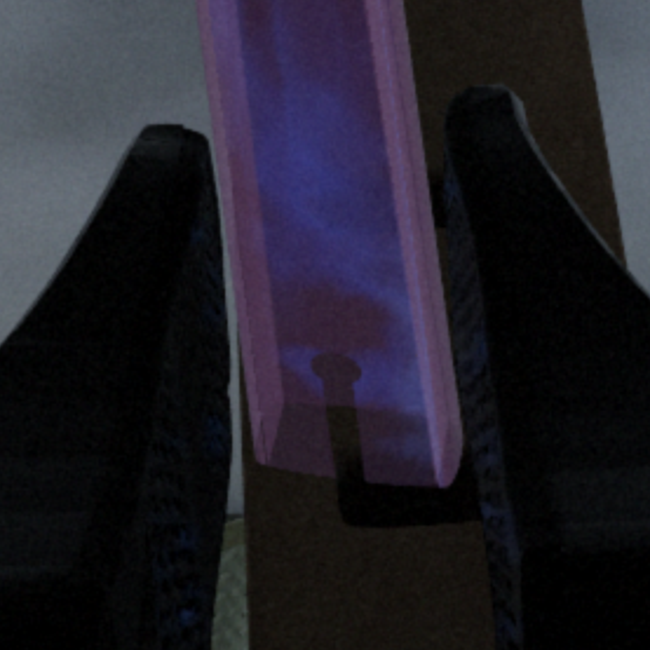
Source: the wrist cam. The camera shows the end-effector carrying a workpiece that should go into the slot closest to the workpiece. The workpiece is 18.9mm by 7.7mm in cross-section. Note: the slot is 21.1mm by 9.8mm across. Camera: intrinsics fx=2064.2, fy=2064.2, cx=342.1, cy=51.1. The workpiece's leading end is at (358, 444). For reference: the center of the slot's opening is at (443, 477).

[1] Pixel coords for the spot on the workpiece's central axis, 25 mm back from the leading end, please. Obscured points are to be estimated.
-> (336, 277)

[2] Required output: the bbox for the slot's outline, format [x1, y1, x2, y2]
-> [336, 429, 551, 527]

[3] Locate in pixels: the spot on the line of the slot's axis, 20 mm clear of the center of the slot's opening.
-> (434, 379)

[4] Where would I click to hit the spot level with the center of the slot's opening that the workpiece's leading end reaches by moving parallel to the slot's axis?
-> (370, 518)

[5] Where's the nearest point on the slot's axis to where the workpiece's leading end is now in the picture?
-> (436, 401)

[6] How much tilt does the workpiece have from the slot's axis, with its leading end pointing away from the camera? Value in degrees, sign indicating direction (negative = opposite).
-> -6

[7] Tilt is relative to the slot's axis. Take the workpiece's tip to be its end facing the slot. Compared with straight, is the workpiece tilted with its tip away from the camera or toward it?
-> It's tilted with its tip toward the camera.

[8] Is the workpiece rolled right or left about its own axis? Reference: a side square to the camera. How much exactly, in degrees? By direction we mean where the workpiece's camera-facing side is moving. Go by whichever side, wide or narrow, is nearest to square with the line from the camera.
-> 17° left

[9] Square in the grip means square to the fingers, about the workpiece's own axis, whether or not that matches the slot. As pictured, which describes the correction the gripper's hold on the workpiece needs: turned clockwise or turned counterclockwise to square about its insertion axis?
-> It needs to be turned counterclockwise.

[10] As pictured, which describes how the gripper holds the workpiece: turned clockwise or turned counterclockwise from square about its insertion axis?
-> It's held turned clockwise from square.

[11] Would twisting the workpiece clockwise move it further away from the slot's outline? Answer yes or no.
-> Yes

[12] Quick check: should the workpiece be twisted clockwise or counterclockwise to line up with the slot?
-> counterclockwise

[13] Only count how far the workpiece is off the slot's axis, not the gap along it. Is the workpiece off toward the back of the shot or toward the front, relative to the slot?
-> Toward the front

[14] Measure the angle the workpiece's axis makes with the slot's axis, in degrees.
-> 6
